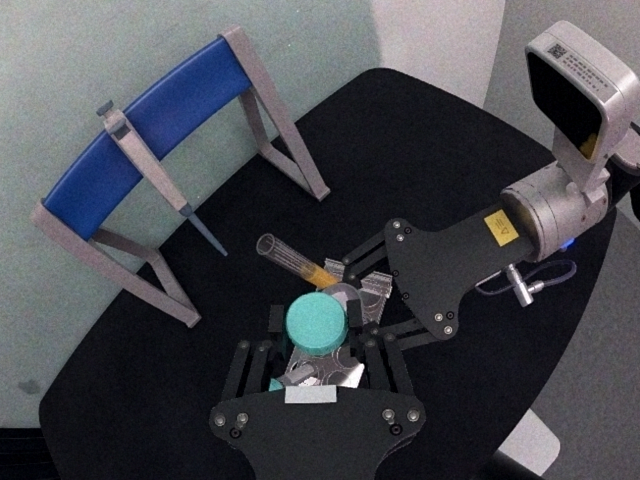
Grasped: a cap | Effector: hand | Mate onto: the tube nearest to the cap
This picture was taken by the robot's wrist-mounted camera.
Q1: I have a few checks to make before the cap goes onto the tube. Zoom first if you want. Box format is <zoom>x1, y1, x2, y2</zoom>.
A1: <zoom>250, 280, 410, 440</zoom>
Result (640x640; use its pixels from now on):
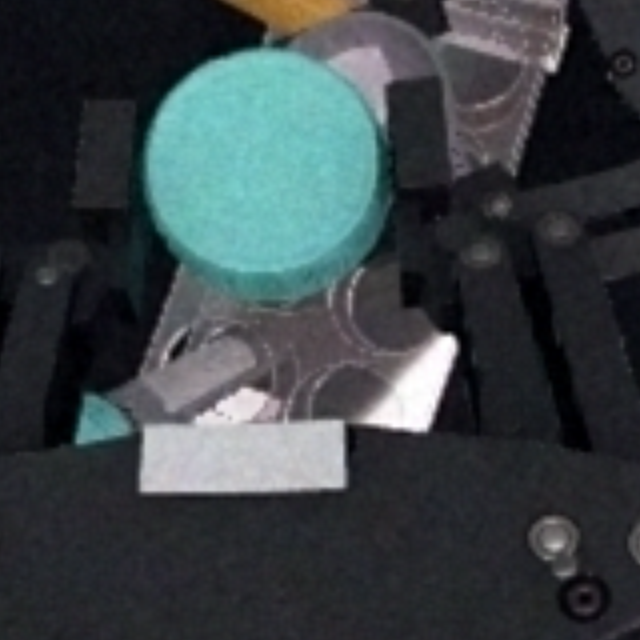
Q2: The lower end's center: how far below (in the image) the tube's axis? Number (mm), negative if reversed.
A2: +13.3
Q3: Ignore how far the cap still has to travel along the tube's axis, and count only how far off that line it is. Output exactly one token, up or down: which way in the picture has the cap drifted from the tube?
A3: down
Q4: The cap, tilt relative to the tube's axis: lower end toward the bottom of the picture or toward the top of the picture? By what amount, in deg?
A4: down, 6.4°
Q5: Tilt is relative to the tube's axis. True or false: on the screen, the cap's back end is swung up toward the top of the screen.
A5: True
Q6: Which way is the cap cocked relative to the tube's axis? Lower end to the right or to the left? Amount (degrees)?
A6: left, 6.2°
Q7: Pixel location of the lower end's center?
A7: (271, 185)
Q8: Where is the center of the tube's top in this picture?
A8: (357, 100)
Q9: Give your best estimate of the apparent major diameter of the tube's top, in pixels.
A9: 187 px
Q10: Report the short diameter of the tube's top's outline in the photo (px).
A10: 179 px
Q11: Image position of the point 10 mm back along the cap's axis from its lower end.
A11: (264, 167)
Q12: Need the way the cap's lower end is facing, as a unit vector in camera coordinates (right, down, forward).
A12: [0.08, 0.52, 0.85]
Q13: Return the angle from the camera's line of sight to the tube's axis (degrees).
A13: 13.9°
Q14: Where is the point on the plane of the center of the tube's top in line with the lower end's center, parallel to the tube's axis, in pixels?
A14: (279, 190)
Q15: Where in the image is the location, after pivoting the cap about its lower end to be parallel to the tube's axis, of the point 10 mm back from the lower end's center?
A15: (256, 175)
